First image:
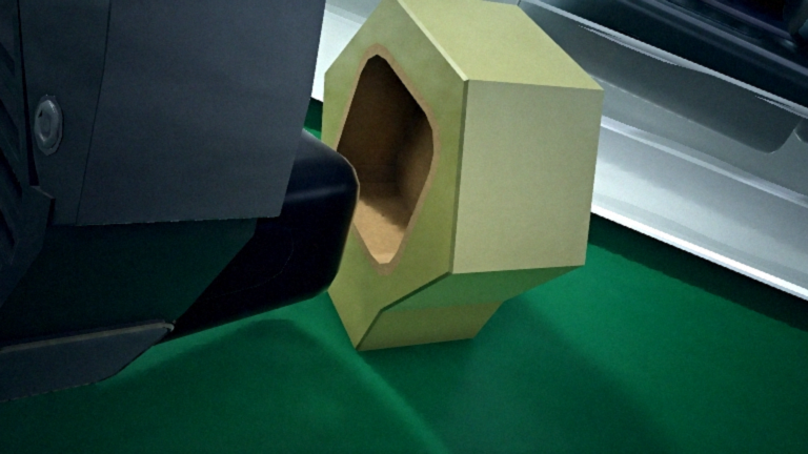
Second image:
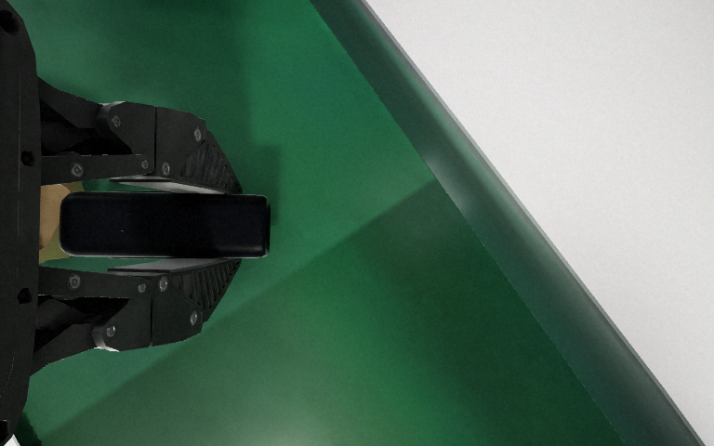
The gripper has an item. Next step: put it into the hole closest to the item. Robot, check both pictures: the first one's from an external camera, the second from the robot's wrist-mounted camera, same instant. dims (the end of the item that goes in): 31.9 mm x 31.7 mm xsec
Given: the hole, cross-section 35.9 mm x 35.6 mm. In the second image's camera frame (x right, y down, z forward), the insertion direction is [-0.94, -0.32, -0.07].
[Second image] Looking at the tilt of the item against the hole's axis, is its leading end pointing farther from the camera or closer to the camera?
farther
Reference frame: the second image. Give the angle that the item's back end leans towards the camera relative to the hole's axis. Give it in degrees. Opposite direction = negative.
5
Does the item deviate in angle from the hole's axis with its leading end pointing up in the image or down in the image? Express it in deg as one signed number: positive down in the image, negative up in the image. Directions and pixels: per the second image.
17
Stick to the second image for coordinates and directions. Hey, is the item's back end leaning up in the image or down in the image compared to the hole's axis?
up
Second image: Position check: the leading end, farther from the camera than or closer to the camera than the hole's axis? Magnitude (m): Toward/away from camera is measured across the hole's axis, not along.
farther, 0.0095 m
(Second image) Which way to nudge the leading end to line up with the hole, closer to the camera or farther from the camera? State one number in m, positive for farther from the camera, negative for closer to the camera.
-0.0095
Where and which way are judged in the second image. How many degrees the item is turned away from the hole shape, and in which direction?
9° counterclockwise
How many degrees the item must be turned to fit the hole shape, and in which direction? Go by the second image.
9° clockwise
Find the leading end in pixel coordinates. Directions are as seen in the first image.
(310, 201)
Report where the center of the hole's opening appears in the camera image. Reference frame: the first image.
(378, 159)
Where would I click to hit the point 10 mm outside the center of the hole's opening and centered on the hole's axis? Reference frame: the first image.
(334, 158)
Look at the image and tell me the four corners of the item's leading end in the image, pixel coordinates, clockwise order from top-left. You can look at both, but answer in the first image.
(283, 109), (372, 171), (337, 293), (257, 225)
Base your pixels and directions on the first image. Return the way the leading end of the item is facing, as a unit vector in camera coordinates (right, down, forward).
[0.68, -0.16, 0.71]
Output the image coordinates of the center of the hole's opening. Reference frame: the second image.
(35, 214)
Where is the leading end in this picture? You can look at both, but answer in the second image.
(77, 224)
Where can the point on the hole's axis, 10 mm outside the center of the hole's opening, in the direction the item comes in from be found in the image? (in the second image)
(56, 221)
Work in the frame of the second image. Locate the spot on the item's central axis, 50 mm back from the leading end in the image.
(178, 225)
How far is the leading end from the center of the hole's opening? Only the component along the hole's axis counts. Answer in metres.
0.0135 m
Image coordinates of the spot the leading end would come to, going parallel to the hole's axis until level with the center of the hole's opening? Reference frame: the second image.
(50, 215)
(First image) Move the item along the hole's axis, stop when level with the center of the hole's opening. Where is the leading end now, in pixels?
(368, 200)
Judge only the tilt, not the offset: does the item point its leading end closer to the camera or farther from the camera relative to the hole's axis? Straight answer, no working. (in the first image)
farther
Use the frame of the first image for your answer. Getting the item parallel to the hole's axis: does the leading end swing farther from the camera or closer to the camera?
closer
